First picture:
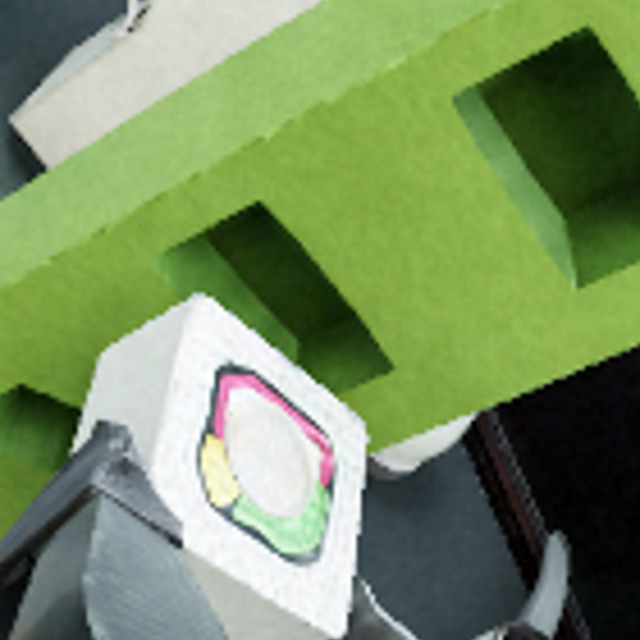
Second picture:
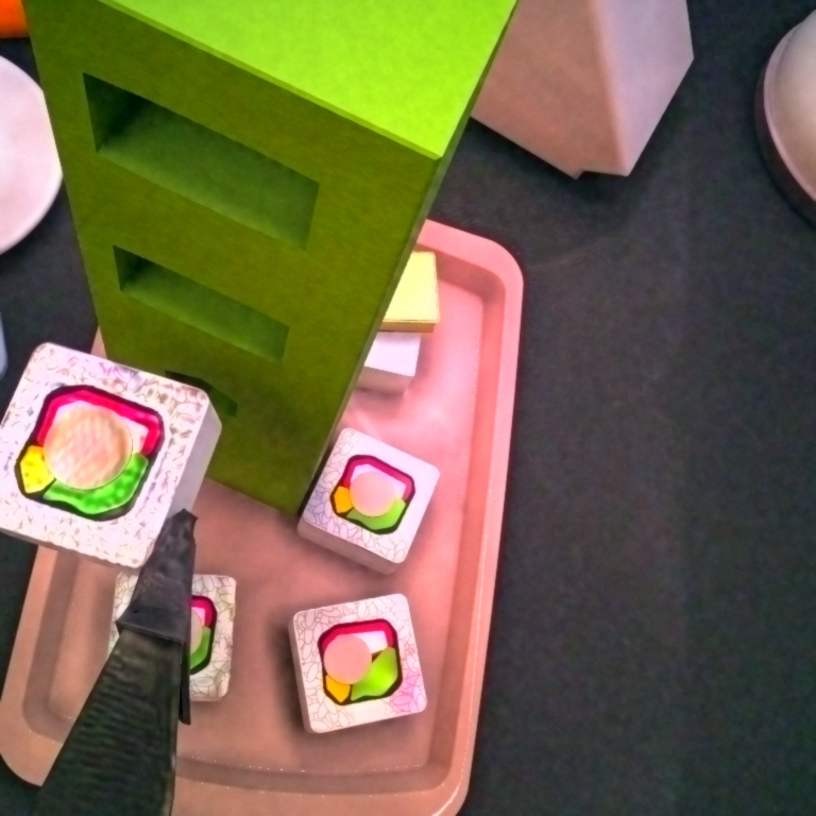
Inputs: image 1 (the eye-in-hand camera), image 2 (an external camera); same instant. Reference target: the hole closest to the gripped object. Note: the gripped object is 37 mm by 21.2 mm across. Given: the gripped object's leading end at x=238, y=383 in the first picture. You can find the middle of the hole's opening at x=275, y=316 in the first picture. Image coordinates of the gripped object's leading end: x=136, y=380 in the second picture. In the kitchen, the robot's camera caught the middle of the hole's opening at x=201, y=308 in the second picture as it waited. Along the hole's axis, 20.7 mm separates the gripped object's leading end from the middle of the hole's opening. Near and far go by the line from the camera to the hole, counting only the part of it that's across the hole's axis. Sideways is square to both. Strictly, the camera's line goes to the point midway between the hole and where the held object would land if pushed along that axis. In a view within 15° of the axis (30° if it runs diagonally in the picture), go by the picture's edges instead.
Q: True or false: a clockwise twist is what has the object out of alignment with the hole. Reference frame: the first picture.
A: False

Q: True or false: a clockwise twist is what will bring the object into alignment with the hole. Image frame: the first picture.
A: True

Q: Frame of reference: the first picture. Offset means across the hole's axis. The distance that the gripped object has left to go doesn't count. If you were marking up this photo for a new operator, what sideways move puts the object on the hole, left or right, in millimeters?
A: Right, 3.5 mm

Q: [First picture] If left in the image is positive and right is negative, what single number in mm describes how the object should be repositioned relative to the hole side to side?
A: -3.5 mm

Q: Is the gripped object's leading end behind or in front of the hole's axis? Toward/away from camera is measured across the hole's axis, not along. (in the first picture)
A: in front

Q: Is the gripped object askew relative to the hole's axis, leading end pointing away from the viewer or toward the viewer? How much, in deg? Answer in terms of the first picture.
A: toward, 8 degrees

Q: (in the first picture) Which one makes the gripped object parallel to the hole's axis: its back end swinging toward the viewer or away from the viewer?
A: toward

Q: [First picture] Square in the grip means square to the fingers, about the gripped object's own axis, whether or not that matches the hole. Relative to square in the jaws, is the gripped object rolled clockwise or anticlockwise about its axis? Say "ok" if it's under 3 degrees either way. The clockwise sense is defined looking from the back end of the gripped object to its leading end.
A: ok
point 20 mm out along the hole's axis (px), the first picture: x=259, y=399
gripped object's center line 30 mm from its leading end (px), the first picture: x=204, y=556
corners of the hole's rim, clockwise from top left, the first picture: x=144, y=262, x=263, y=197, x=400, y=368, x=284, y=417
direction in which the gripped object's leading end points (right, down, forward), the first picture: [0.18, -0.73, 0.66]
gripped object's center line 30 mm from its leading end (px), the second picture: x=80, y=515
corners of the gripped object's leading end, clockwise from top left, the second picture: x=40, y=338, x=211, y=391, x=224, y=418, x=68, y=370
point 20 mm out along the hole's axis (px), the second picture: x=158, y=386
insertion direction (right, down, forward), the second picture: [0.37, -0.85, 0.37]
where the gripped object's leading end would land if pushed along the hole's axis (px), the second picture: x=181, y=299
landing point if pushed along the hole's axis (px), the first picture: x=256, y=297
